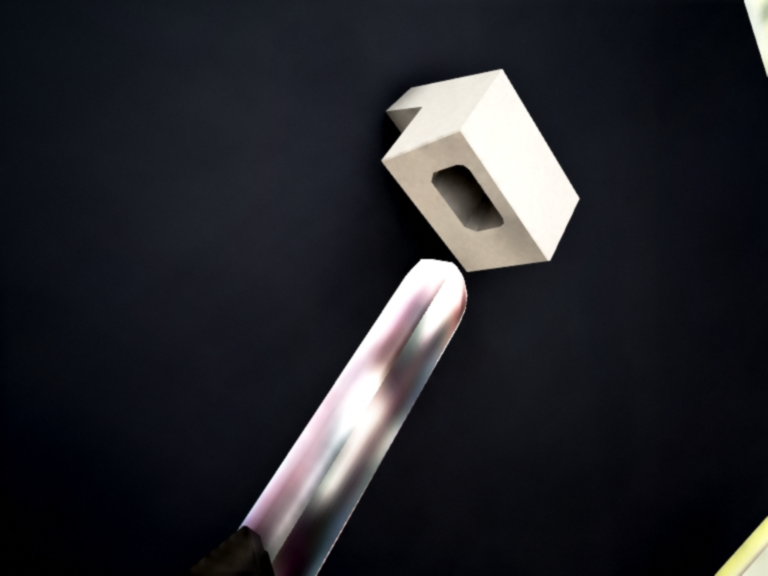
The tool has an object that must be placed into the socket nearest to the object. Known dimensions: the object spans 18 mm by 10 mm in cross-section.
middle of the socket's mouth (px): (466, 200)
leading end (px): (449, 273)
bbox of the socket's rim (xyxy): [431, 164, 503, 231]
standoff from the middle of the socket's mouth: 22.8 mm
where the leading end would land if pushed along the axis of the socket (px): (486, 210)
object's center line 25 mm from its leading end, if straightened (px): (400, 356)
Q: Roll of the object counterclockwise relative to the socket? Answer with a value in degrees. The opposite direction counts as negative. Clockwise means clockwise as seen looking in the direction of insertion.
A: -20
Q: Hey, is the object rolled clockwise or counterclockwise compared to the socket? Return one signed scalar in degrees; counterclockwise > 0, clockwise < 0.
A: -20
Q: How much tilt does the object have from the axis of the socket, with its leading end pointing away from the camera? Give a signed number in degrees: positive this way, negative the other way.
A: -1
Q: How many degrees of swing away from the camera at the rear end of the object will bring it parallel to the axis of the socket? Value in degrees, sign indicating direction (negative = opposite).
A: -1
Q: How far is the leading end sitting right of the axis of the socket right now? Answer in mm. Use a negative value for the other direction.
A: 5.7
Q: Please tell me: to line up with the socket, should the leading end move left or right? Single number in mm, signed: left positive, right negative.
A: 5.7
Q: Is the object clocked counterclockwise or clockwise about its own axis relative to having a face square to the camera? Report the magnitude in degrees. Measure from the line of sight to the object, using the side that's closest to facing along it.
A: 35° counterclockwise
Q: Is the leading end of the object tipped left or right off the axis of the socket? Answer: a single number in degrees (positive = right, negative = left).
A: 1
